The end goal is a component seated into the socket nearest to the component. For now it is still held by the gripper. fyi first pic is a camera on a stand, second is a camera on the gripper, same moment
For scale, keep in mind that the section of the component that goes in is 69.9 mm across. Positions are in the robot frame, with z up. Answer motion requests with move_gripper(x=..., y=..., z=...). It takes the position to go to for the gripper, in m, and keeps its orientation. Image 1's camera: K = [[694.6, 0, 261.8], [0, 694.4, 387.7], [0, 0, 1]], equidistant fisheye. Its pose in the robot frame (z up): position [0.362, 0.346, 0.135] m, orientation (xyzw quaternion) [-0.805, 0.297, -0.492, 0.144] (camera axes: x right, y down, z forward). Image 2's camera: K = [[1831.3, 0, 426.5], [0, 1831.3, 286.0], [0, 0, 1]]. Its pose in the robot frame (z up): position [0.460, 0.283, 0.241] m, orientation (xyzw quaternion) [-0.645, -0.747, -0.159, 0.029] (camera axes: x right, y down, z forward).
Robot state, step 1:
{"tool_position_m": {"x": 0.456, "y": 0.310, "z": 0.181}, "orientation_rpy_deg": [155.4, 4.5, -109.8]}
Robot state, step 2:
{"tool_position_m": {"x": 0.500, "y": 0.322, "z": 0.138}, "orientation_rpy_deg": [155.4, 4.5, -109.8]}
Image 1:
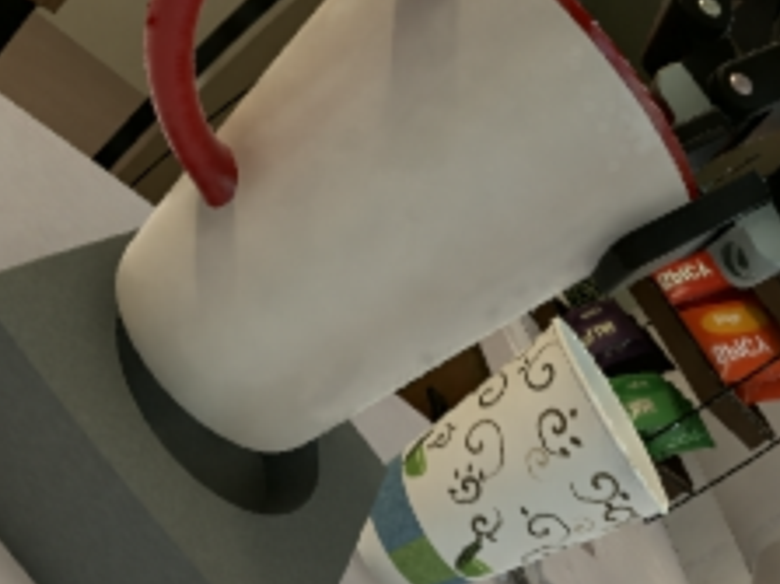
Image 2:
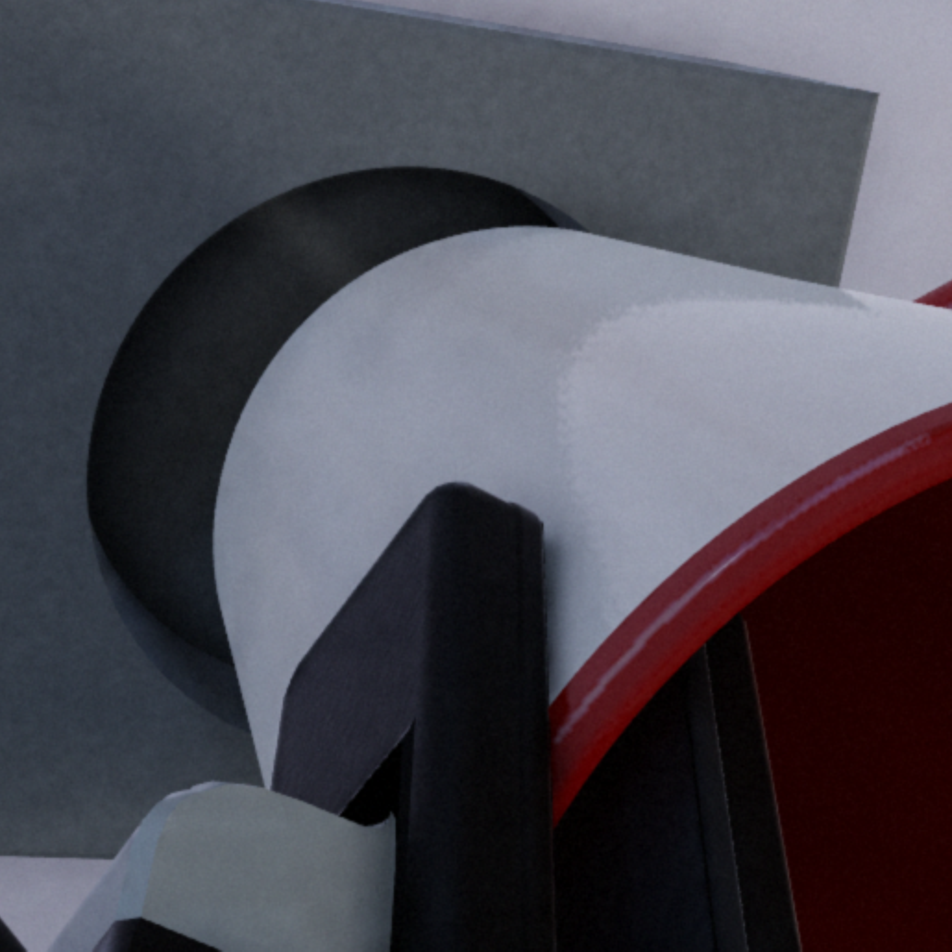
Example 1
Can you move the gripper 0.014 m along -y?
move_gripper(x=0.500, y=0.308, z=0.138)
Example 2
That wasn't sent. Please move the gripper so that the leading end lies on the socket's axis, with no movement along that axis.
move_gripper(x=0.498, y=0.311, z=0.138)
